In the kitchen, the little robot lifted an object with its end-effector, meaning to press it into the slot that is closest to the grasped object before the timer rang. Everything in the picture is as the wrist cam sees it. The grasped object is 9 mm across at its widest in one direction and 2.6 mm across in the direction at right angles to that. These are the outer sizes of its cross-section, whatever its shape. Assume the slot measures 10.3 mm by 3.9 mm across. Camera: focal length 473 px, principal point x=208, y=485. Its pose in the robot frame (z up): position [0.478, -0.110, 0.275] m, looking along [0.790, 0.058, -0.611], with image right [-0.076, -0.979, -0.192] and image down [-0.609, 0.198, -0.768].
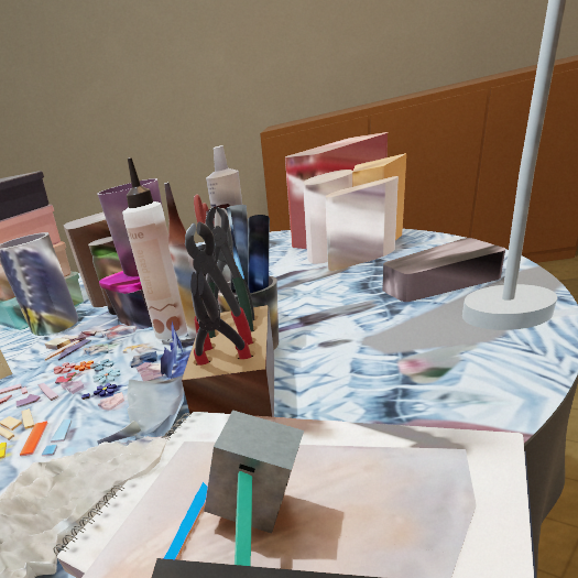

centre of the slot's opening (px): x=246, y=468
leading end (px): x=245, y=474
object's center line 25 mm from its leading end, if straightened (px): x=233, y=500
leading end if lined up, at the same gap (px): x=245, y=472
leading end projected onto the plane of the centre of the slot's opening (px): x=246, y=470

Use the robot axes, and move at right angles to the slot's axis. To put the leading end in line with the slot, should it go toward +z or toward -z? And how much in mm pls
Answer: 1.8 mm +z

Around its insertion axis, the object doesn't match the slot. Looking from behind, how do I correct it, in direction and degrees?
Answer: Counter-clockwise by 15°

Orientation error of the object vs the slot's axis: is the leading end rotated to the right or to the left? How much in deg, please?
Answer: 14° left

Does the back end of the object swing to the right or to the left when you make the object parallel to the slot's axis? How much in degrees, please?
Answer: 14° left

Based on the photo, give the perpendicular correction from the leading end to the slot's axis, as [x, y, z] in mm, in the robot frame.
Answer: [-0.1, -0.3, 1.8]

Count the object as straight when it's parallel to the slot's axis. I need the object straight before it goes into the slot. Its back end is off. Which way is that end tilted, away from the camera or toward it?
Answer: Toward the camera.

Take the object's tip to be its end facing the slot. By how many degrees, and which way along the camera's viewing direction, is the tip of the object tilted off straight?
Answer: 4° away from the camera

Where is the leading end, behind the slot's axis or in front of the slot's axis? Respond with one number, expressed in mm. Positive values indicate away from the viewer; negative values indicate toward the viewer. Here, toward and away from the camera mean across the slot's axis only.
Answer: 1.8

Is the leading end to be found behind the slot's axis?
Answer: yes

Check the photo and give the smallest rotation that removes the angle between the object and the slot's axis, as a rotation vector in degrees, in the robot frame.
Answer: [1, 2, -14]

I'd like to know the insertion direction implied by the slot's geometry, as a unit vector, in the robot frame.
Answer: [0.92, -0.40, 0.00]
